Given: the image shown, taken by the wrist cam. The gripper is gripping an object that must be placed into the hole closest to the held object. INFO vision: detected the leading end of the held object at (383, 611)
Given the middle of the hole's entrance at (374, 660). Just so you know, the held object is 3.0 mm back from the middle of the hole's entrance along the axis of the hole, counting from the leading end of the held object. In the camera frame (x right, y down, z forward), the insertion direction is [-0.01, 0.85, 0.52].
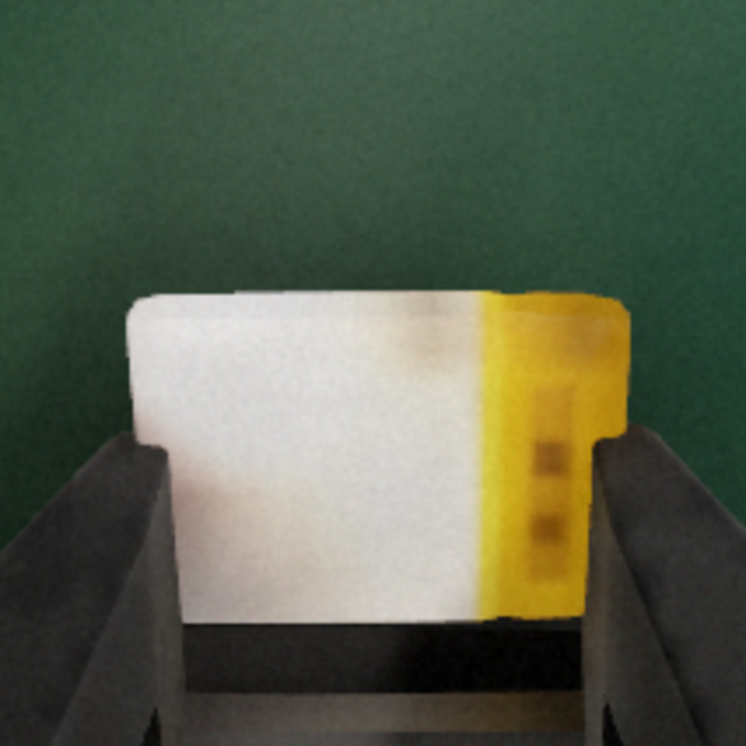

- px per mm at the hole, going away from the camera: 12.4
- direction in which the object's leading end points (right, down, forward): [0.01, 0.75, 0.67]
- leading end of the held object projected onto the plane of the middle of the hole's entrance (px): (383, 657)
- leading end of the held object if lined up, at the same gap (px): (375, 614)
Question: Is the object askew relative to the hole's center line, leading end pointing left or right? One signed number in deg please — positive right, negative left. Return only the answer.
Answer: 1
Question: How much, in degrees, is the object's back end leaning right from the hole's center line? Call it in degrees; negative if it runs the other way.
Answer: -1
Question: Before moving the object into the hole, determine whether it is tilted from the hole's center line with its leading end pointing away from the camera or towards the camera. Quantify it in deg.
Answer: 10° away
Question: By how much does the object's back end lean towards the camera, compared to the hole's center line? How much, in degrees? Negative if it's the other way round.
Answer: 10
